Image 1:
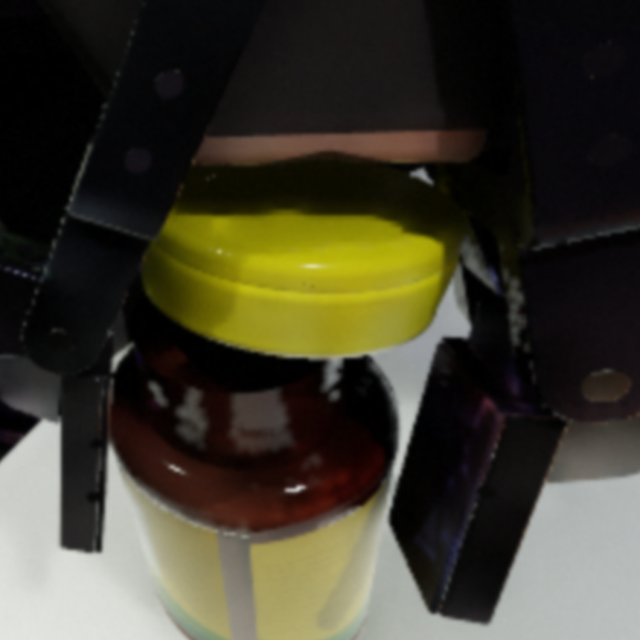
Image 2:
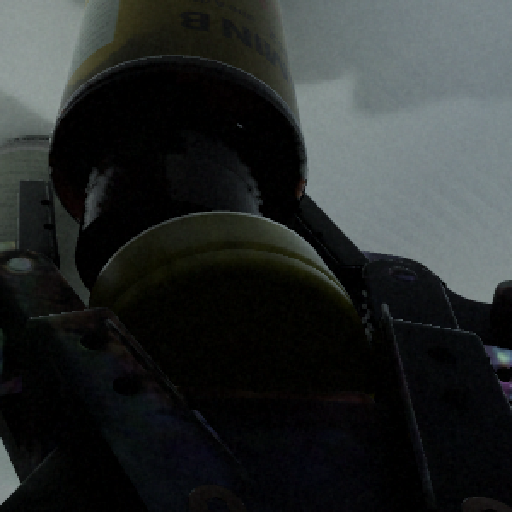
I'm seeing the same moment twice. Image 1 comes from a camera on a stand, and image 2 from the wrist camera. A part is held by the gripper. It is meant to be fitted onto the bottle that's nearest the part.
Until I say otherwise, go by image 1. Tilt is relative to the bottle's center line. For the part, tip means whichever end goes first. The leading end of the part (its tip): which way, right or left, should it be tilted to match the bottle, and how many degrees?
Right, 10°
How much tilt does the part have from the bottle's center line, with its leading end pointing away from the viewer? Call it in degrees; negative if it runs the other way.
-14
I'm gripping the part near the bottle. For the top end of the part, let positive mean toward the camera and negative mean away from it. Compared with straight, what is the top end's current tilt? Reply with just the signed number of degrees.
-14
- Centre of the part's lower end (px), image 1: (276, 282)
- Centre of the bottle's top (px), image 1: (230, 317)
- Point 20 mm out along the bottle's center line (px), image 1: (222, 227)
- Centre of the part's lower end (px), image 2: (208, 315)
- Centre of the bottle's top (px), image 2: (168, 268)
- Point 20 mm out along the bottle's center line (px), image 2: (163, 368)
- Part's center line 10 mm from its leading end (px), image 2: (224, 359)
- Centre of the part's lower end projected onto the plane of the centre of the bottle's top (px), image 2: (208, 277)
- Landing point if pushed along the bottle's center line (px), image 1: (277, 317)
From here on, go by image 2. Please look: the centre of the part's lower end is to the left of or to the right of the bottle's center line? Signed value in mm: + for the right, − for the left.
7
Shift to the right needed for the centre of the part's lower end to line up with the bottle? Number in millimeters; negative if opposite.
-7
